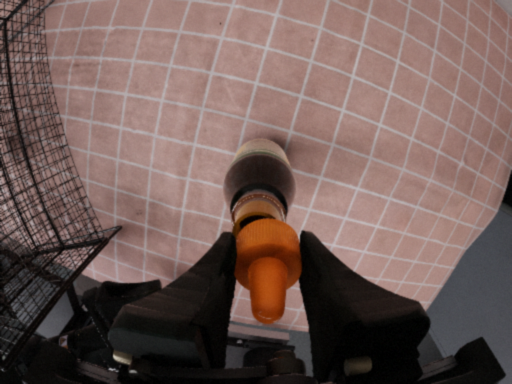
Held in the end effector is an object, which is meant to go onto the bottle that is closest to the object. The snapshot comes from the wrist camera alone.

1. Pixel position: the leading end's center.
[267, 245]

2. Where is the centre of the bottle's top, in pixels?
[257, 234]

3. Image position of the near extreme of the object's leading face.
[268, 217]

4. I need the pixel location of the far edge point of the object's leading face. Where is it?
[266, 269]

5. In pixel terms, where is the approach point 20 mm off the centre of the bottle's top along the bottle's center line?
[256, 258]

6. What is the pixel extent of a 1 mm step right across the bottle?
2.0

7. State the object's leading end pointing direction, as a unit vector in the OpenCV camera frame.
[0.02, -0.38, 0.92]

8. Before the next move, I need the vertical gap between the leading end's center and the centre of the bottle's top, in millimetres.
3.3 mm

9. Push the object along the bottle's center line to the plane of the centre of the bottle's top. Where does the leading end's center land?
[267, 242]

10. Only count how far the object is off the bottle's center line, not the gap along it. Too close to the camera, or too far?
Too far.

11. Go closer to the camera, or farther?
Closer.

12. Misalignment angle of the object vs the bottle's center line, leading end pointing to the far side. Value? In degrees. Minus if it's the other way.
-3

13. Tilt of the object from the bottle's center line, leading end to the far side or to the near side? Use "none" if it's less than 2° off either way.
Near side
